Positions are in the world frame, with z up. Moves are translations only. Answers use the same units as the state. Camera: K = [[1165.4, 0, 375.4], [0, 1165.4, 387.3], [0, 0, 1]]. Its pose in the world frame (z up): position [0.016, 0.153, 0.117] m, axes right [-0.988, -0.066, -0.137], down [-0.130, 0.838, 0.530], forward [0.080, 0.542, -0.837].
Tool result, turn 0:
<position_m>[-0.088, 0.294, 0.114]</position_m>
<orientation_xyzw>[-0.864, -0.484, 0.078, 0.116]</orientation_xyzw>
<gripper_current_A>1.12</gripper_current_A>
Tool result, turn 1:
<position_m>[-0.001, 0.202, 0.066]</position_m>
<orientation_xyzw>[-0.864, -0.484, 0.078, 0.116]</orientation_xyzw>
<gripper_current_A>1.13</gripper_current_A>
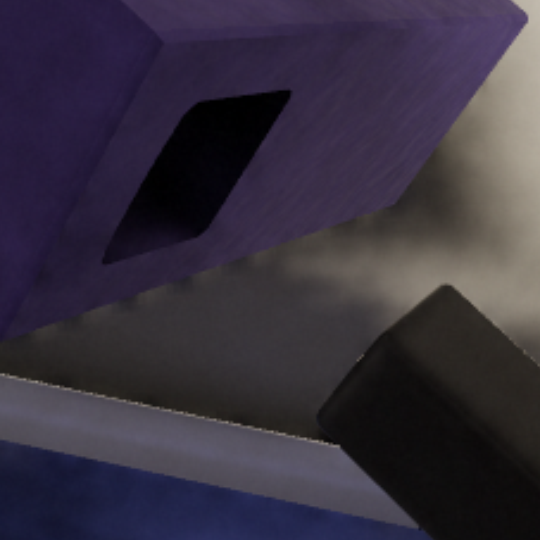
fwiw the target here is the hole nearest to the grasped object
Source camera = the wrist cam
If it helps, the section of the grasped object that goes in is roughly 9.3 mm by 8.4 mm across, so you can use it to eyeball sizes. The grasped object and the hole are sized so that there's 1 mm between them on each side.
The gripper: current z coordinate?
0.066 m

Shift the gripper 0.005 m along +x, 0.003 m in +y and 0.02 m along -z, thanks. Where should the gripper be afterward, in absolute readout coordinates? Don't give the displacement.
[0.004, 0.205, 0.046]

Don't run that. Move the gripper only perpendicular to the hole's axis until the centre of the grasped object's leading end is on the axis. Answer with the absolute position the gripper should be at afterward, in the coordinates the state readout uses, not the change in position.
[-0.001, 0.199, 0.070]
